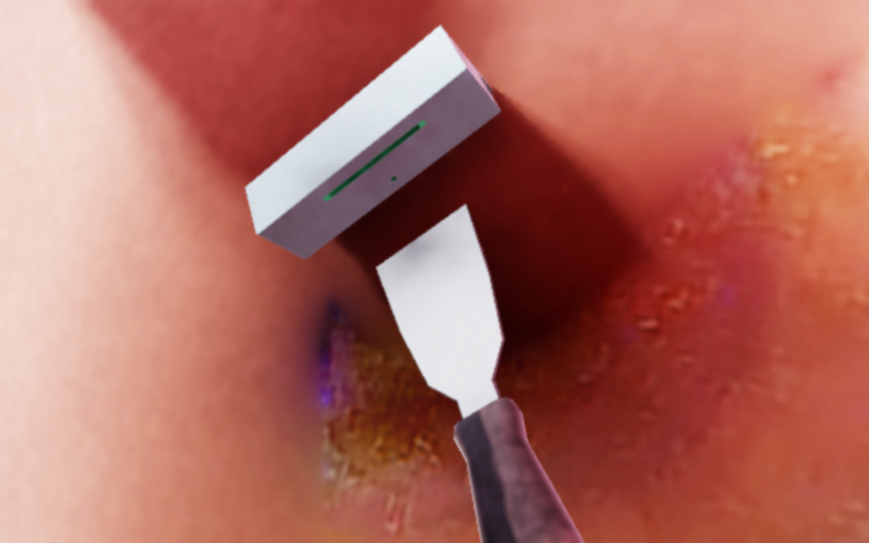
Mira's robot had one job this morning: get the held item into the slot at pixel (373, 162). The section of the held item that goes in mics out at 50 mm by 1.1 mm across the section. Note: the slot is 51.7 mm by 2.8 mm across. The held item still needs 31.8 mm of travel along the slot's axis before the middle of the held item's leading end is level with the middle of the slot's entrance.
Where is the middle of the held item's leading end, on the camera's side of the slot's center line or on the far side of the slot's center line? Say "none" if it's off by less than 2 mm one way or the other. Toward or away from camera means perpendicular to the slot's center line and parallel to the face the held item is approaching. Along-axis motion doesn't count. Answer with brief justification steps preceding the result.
Leading end at (420, 237), slot at (373, 162)
Gap along the axis ≈ 31.8 mm
Pushed straight in, it lands at (398, 186)
Its miss has a component of 32.5 px away from the camera
Scale that way ≈ 1.55 px/mm
Offset = 32.5 / 1.55 = 21.0 mm
Answer: far side
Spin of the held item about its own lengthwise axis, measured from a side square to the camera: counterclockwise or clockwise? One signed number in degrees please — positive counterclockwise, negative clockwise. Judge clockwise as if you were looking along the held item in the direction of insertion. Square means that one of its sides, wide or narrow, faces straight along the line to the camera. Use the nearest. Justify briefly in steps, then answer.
Across its leading end, its midline runs from (376, 268) to (467, 204)
Square to the camera, that would run from (366, 256) to (474, 217)
So it's rolled about 21° counterclockwise
Answer: 21
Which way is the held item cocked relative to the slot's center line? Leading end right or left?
right
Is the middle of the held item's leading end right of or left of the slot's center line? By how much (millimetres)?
right, 6.1 mm
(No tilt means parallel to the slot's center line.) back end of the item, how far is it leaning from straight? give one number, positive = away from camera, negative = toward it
-9°
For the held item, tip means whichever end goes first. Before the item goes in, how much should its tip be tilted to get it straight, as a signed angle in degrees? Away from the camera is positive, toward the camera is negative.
-9°
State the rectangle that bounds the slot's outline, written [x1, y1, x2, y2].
[329, 125, 419, 196]
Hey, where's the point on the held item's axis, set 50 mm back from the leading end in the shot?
(451, 323)
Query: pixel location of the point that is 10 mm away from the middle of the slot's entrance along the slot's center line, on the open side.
(379, 177)
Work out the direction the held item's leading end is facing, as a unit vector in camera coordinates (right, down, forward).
[-0.25, -0.70, 0.67]
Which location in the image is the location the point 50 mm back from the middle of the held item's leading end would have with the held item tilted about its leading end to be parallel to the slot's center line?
(461, 331)
